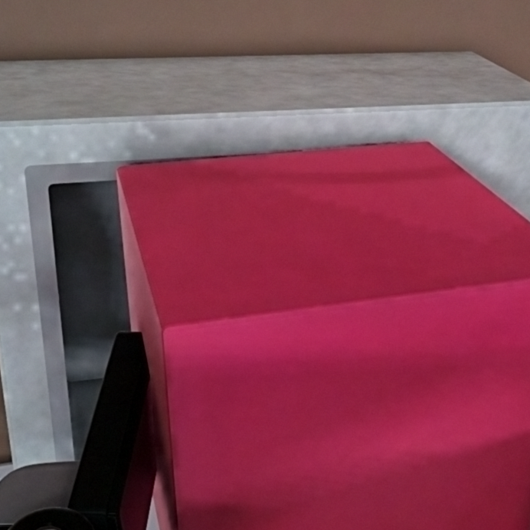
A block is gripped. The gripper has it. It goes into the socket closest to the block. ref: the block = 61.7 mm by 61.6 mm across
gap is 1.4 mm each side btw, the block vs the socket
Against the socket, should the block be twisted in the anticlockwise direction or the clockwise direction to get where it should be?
clockwise

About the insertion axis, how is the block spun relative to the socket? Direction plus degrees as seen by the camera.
CCW 2°

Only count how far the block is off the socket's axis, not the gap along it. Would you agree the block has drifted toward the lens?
Yes

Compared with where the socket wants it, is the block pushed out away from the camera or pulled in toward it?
Pulled in

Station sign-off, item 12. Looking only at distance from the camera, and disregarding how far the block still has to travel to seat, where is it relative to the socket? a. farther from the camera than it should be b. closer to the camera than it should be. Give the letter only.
b

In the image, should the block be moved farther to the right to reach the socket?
No

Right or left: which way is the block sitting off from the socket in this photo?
right

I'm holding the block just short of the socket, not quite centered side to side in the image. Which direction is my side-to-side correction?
Leftward.
